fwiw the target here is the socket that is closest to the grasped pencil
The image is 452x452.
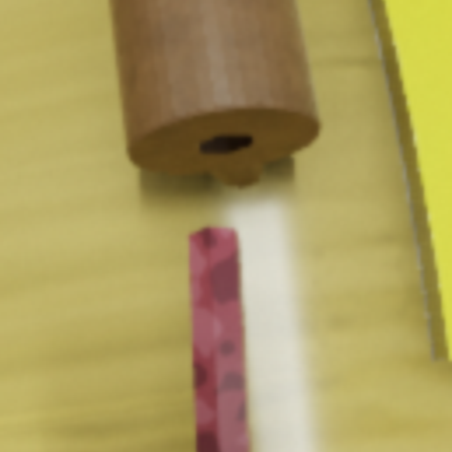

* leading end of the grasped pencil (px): (214, 237)
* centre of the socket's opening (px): (224, 144)
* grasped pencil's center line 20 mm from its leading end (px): (221, 384)
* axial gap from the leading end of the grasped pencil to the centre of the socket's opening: 18.3 mm
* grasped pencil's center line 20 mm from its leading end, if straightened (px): (236, 386)
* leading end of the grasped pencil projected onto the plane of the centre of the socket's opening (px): (195, 110)
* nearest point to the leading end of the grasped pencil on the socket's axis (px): (241, 254)
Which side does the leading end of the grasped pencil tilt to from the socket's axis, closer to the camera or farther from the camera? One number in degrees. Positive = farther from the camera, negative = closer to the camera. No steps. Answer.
14
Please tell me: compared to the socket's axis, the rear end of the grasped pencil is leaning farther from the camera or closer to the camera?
closer
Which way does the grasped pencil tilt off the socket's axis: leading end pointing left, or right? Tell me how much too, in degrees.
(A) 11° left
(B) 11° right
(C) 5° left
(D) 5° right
D
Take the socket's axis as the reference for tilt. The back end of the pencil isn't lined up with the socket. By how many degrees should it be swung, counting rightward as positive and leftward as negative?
+5°
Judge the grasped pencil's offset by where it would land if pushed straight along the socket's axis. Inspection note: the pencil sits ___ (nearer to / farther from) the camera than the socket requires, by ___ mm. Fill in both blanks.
Nearer to, 16.6 mm
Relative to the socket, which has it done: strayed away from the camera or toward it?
toward
